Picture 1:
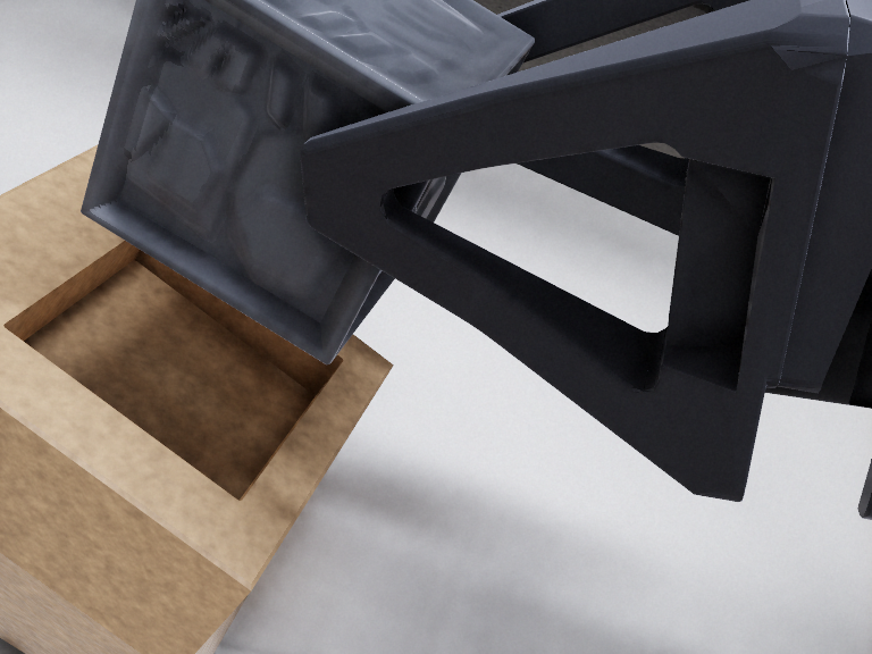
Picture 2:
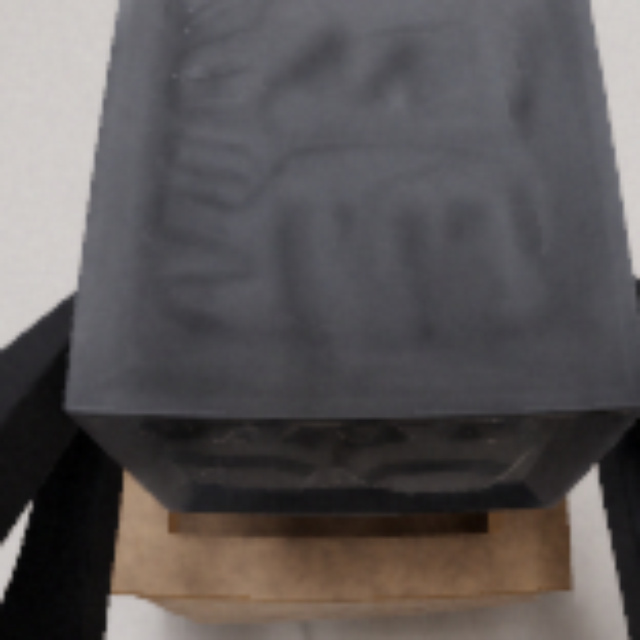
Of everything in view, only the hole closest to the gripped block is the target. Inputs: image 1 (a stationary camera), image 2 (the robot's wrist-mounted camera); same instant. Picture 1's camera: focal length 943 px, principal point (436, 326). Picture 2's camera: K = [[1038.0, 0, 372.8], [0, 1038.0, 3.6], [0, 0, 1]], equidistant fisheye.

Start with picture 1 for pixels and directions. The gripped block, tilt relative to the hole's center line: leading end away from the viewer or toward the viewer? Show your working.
If it were straight, the gripped block would be seen about 57° from end-on
It's seen about 55° from end-on
Its rear end leans 57 - 55 = 2° toward the viewer, so its leading end points away from the viewer
Answer: away
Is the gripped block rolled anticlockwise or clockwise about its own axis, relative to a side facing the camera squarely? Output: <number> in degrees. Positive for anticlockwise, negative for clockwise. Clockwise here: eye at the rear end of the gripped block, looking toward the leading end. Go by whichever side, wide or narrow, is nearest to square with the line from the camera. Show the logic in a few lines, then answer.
Across its leading end, its midline runs from (158, 161) to (380, 298)
Square to the camera, that would run from (144, 175) to (388, 280)
So it's rolled about 15° clockwise
Answer: -15
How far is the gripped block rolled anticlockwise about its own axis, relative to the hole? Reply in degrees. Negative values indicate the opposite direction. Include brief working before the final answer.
Across its leading end, its midline runs from (158, 161) to (380, 298)
Matched to the hole, that would run from (158, 161) to (381, 297)
So it's rolled about 1° clockwise
Answer: -1
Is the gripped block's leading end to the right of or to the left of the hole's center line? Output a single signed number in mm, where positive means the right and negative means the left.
0.0
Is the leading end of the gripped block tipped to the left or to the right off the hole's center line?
right
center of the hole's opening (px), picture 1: (194, 344)
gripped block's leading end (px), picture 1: (269, 229)
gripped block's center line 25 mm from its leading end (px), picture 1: (311, 130)
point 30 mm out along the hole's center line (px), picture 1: (254, 252)
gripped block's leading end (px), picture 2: (359, 336)
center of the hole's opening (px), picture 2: (334, 377)
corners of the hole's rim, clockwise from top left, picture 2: (178, 222), (487, 224), (503, 532), (167, 534)
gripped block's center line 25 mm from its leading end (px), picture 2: (357, 269)
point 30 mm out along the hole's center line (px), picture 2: (340, 344)
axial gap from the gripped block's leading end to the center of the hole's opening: 34.9 mm
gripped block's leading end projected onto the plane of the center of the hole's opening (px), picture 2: (349, 375)
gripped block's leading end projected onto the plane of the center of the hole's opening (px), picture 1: (199, 338)
